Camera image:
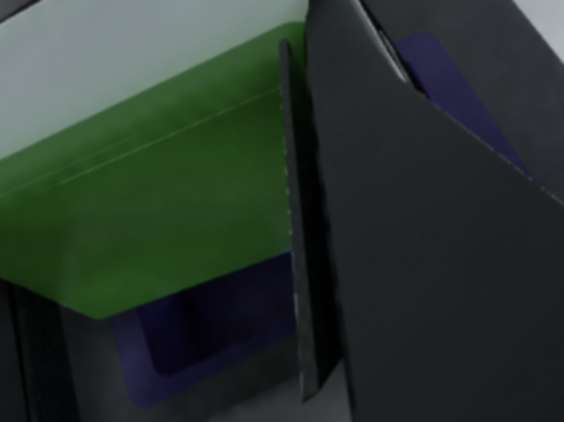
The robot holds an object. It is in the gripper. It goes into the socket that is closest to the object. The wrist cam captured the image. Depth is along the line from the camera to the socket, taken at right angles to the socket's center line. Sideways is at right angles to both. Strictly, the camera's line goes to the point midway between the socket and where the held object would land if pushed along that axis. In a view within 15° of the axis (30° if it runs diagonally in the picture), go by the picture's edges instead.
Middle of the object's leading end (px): [237, 184]
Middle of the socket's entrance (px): [284, 215]
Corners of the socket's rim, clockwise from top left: [111, 222], [405, 53], [503, 206], [158, 382]
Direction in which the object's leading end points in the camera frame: [0.55, 0.45, 0.70]
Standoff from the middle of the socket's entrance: 8.1 mm
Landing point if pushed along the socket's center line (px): [260, 204]
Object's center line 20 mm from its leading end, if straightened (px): [172, 125]
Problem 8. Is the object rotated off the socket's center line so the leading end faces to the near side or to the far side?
Near side
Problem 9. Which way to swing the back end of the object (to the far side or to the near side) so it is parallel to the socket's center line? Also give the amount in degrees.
4° to the near side
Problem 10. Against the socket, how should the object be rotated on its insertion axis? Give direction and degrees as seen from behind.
Anticlockwise 10°
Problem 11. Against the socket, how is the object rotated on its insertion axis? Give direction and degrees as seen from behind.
Clockwise 10°
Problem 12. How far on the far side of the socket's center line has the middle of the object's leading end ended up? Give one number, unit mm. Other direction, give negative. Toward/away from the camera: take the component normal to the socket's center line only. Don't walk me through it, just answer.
+4.2
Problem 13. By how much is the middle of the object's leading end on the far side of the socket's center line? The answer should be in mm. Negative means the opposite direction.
+4.2
